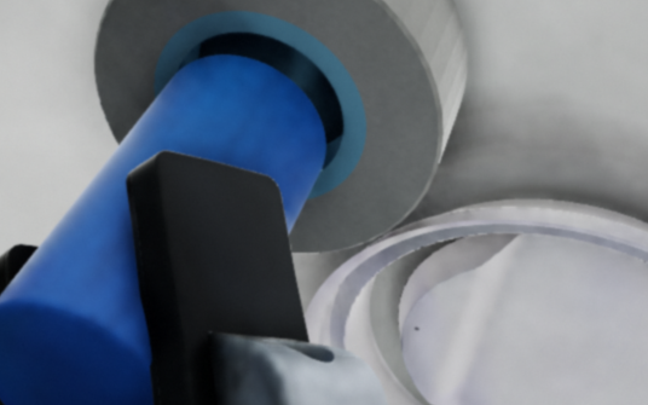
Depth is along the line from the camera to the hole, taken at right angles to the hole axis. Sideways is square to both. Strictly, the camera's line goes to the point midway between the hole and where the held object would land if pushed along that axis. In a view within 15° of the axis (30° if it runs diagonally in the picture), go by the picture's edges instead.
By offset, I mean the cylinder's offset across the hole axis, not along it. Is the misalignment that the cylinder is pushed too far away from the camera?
Yes
